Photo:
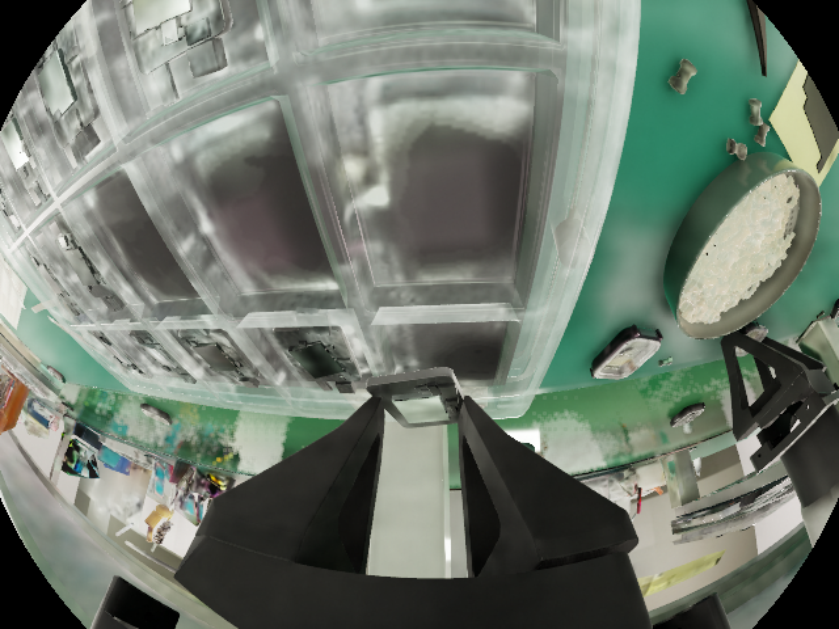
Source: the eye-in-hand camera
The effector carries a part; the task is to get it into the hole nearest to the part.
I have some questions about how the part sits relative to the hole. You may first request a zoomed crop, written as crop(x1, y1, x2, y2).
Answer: crop(200, 150, 610, 560)
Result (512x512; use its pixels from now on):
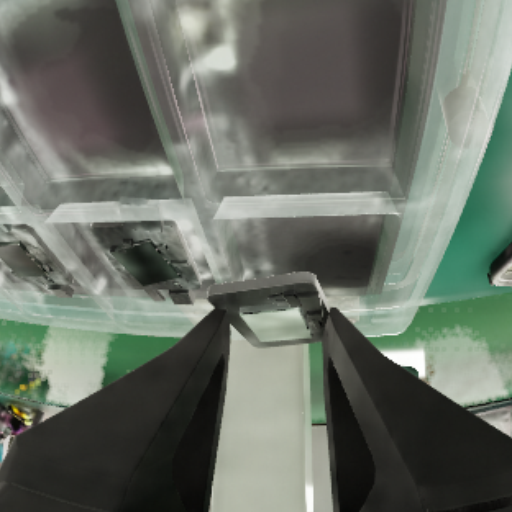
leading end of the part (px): (279, 311)
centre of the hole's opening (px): (309, 284)
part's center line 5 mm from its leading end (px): (279, 326)
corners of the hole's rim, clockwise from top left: (214, 220), (402, 214), (370, 323), (248, 327)
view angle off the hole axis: 60°
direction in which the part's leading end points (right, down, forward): [0.03, -0.74, 0.67]

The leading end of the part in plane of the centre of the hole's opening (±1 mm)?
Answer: no
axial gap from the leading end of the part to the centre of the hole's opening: 9.5 mm
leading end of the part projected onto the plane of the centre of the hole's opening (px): (279, 282)
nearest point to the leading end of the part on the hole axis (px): (310, 312)

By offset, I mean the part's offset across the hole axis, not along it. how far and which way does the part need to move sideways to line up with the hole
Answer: 8.8 mm right

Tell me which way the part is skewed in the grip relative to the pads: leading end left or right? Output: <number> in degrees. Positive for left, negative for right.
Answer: 0

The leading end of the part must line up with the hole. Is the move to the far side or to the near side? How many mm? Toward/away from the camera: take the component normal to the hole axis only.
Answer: far side, 1.3 mm

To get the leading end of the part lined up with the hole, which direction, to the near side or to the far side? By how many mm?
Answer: far side, 1.3 mm

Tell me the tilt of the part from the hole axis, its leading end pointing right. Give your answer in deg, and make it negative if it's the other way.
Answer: 0

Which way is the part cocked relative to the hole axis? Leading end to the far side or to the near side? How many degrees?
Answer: far side, 1°

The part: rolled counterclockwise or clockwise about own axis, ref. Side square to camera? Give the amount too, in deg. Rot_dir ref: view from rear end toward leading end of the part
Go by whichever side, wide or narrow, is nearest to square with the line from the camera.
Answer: counterclockwise, 18°

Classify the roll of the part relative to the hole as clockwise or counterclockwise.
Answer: counterclockwise

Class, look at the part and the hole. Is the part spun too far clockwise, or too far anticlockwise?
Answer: anticlockwise
